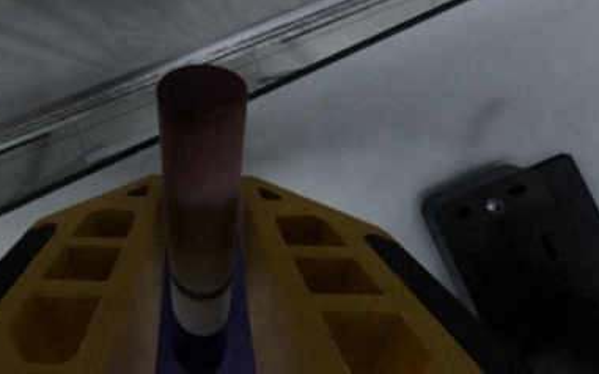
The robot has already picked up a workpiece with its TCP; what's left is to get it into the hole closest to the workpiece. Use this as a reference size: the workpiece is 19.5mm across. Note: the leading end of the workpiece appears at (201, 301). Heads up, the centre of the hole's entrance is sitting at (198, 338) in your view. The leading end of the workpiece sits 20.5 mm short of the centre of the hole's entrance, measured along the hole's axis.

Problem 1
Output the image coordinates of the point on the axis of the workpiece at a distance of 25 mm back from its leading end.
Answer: (201, 258)

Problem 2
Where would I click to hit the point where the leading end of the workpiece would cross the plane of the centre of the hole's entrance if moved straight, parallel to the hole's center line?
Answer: (196, 331)

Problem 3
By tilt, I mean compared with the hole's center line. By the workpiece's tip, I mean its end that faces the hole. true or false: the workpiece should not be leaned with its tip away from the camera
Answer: true

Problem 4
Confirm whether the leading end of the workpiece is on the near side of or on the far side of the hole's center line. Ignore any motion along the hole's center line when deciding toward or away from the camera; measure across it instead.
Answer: Far side

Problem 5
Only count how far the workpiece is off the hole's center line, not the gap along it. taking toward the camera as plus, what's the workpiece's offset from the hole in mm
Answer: -2 mm

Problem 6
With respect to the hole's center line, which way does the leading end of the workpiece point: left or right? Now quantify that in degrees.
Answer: 4 degrees right

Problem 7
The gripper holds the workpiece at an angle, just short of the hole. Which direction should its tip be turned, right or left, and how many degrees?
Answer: Left, 4 degrees

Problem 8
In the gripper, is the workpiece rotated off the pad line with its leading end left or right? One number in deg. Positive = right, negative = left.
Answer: 0
